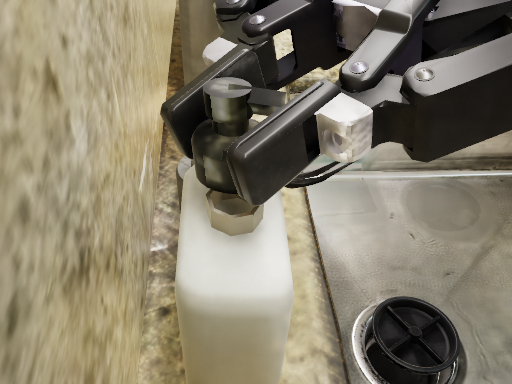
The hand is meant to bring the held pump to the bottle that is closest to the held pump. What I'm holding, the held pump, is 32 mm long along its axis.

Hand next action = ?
Tilt the held pump's tail end 4.2° to the right and 6.2° toward the viewer, pivoting on its lower end. Then slide it straight on.
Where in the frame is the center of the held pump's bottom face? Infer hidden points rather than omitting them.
(234, 173)
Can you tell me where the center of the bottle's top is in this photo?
(234, 197)
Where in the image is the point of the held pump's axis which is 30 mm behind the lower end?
(227, 88)
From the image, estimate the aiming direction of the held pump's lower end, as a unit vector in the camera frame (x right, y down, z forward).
[0.05, 0.78, 0.62]
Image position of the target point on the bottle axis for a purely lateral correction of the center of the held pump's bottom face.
(234, 174)
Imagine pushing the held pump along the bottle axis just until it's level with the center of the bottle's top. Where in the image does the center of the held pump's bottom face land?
(234, 196)
